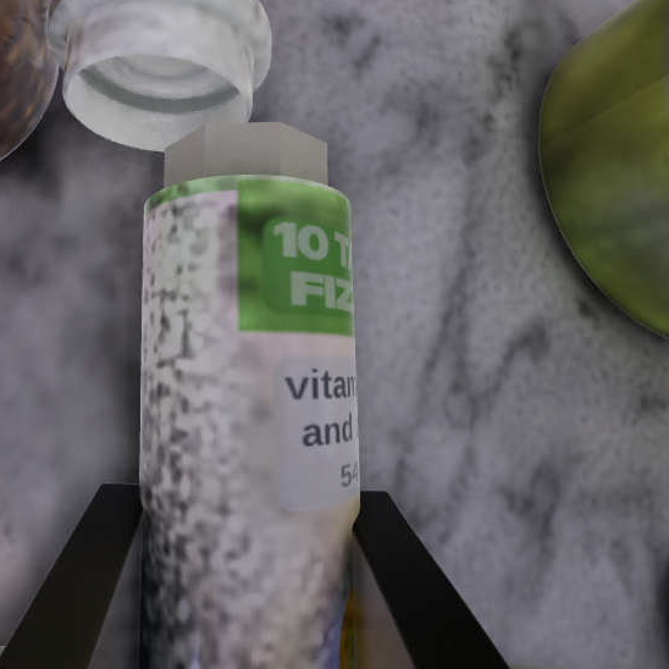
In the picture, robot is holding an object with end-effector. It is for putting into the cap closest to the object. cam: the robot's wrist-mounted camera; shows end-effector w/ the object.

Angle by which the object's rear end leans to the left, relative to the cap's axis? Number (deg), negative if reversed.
-1
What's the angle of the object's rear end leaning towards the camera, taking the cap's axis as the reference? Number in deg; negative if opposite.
-1
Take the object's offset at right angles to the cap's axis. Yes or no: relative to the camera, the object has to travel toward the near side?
No
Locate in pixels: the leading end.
x=246, y=158
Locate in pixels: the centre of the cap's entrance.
x=159, y=111
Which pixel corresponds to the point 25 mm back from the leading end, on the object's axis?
x=246, y=329
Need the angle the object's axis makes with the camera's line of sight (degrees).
66°
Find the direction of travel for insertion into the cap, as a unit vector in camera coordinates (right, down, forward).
[0.03, -0.99, 0.15]
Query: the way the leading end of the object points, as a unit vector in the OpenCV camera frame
[0.01, -0.99, 0.13]
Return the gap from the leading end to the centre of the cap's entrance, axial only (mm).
8.5 mm
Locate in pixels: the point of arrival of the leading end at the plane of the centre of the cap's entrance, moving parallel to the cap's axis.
x=247, y=104
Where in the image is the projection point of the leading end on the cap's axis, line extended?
x=156, y=163
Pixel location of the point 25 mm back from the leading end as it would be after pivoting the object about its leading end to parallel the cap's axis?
x=242, y=329
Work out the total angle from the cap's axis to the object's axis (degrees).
2°
